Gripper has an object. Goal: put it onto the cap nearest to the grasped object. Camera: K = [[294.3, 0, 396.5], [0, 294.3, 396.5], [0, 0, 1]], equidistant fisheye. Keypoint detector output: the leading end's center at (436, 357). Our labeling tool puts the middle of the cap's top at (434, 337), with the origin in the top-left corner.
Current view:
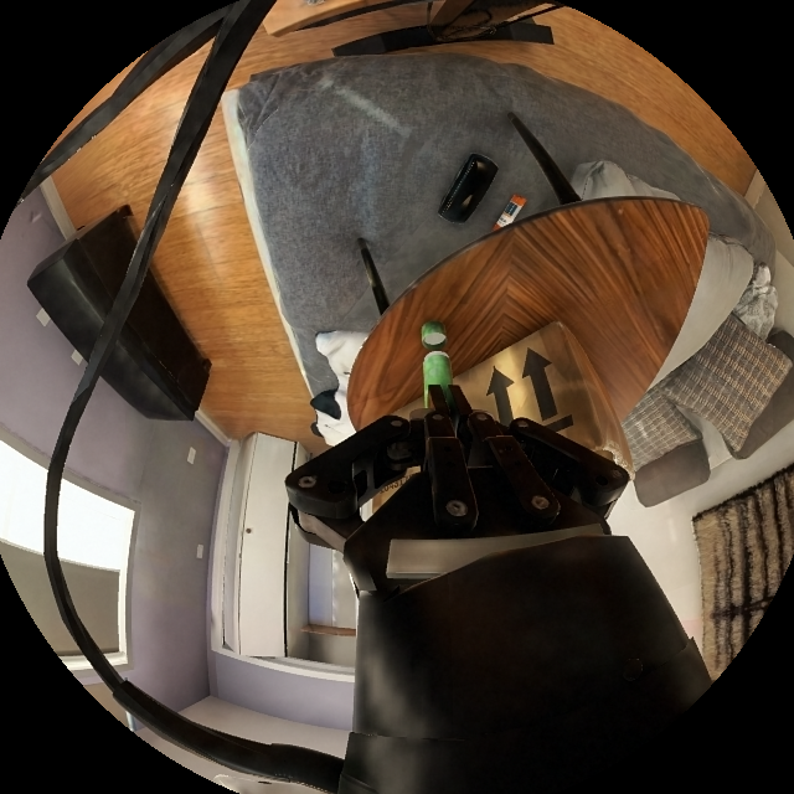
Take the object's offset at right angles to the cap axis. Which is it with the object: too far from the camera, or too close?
Too close to the camera, 7.5 mm.
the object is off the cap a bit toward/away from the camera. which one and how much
toward, 7.5 mm
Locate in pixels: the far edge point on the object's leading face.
(437, 365)
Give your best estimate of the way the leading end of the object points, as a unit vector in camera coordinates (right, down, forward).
[0.00, -0.85, 0.53]
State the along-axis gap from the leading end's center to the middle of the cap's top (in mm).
26.5 mm
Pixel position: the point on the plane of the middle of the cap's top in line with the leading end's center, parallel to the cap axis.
(433, 329)
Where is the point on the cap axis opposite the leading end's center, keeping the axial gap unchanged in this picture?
(437, 364)
